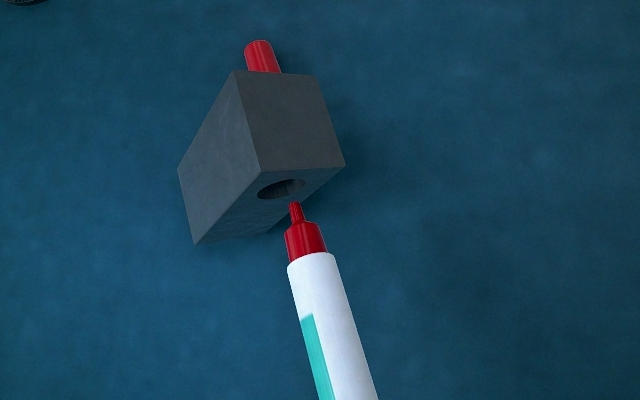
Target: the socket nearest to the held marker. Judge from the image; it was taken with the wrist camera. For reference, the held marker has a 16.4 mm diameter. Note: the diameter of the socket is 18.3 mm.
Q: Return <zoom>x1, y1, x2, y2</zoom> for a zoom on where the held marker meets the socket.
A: <zoom>210, 170, 440, 400</zoom>
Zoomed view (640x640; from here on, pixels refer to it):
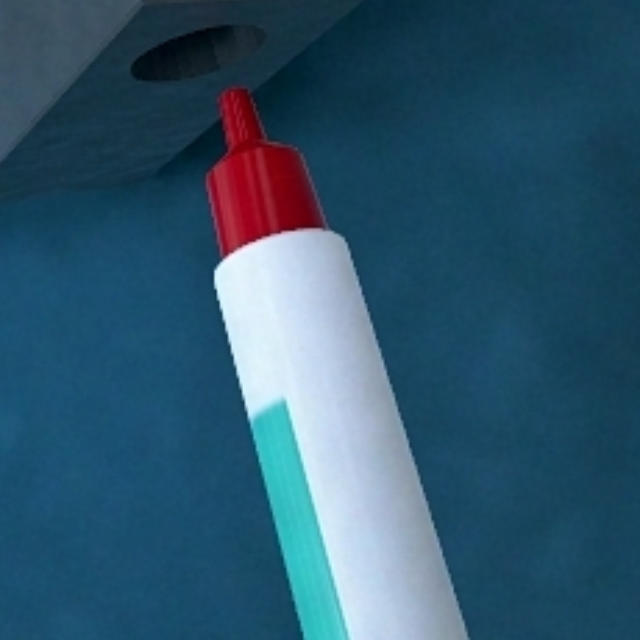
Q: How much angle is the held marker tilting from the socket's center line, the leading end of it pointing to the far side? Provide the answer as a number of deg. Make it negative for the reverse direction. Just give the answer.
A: +12
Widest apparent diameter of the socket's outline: 141 px
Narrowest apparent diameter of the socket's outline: 44 px
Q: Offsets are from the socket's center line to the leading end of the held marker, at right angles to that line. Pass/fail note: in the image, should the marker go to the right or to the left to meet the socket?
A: To the left
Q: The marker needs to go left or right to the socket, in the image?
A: Left
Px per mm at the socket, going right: 7.7
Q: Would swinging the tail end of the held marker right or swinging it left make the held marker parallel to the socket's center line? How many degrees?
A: Right, 1 degree
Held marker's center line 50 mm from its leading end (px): (341, 480)
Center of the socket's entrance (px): (198, 54)
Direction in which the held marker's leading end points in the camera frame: [-0.26, -0.85, 0.46]
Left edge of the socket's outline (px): (130, 74)
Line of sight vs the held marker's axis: 62 degrees
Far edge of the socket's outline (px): (205, 74)
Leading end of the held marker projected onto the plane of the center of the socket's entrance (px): (220, 48)
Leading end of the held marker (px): (233, 94)
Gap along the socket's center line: 6 mm
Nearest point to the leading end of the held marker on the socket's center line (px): (212, 100)
